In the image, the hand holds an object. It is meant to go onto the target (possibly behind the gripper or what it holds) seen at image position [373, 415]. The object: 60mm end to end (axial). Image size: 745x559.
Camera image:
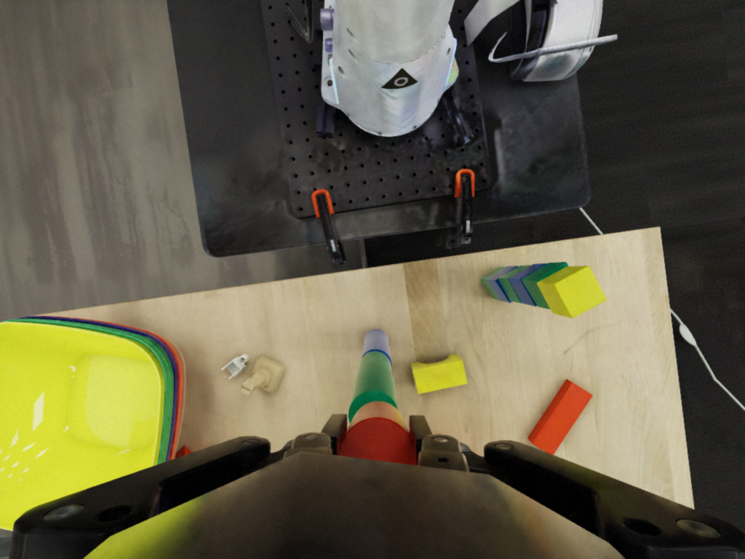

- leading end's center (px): (378, 429)
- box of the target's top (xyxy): [348, 391, 398, 440]
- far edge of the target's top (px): (373, 441)
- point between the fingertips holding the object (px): (377, 438)
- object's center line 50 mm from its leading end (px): (377, 453)
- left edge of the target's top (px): (348, 415)
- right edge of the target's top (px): (399, 416)
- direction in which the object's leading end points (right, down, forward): [0.02, 0.23, 0.97]
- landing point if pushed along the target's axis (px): (378, 416)
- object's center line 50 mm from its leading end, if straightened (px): (378, 488)
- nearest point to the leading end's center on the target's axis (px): (373, 428)
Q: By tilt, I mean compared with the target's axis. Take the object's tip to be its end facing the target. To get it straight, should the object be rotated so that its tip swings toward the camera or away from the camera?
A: Toward the camera
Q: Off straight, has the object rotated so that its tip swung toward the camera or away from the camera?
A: Away from the camera
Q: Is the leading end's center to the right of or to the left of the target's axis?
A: right
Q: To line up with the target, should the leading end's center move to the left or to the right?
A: left
